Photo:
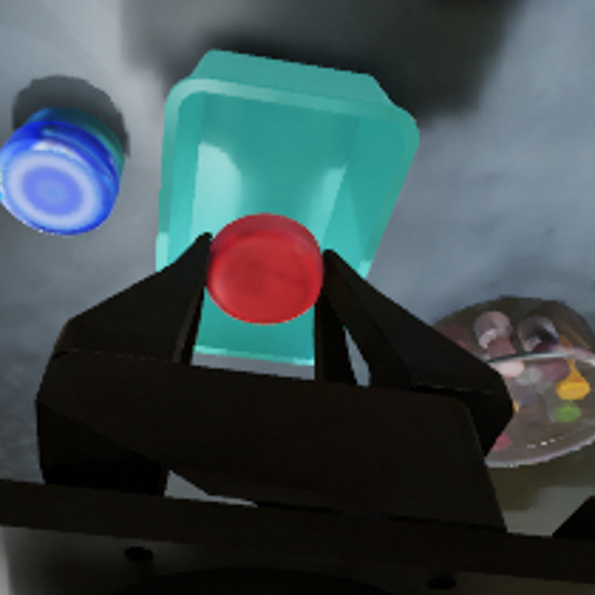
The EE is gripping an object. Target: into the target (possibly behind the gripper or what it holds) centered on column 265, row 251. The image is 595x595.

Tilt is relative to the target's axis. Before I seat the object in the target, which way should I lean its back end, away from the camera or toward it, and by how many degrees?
Away from the camera, by 6 degrees.

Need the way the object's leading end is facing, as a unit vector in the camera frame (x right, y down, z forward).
[0.02, -0.57, 0.82]

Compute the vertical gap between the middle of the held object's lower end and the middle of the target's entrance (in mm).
5.5 mm

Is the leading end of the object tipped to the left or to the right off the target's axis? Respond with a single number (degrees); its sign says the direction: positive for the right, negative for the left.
-1

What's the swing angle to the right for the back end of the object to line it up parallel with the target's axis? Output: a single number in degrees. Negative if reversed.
-1

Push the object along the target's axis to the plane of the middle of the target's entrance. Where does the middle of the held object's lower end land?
[264, 249]

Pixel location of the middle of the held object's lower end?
[264, 261]

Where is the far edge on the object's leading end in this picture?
[263, 306]

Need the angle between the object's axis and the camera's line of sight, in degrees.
36°

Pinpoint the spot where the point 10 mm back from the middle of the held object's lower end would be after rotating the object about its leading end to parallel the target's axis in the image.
[263, 284]

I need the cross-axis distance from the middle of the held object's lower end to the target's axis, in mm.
0.7 mm

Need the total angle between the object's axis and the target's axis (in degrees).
7°
